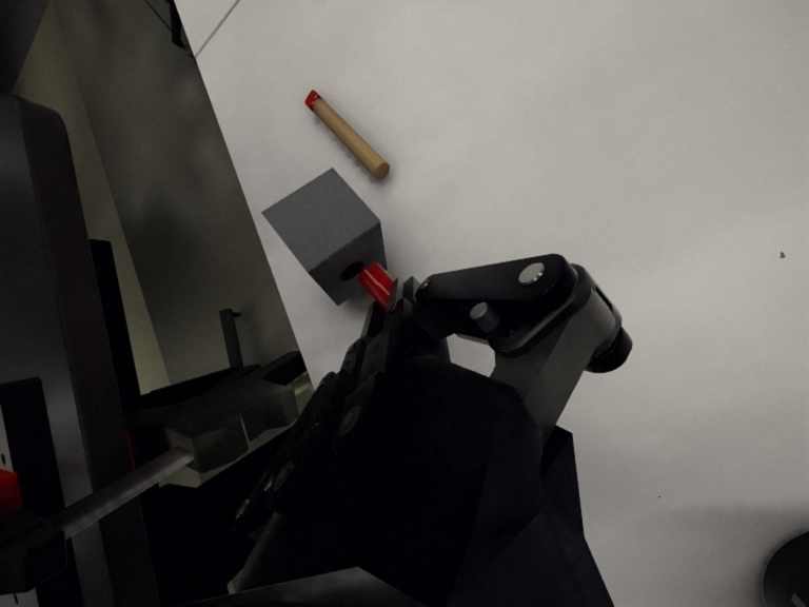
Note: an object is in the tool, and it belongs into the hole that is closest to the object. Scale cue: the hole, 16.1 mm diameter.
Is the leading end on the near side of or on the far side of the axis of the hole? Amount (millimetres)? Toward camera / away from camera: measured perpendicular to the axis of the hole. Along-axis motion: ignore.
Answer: Far side, 2.2 mm

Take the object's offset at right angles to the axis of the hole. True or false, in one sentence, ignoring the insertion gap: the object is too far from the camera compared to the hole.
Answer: True, it is too far from the camera.

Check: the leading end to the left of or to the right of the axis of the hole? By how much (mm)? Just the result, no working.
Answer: Right, 7.3 mm

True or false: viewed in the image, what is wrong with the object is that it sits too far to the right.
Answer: True
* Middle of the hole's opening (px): (352, 271)
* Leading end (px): (368, 271)
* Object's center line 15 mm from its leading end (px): (384, 290)
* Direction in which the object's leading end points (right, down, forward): [-0.64, -0.75, 0.16]
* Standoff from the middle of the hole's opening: 5.8 mm
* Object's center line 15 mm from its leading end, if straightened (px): (384, 290)
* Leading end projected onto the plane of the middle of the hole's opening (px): (362, 264)
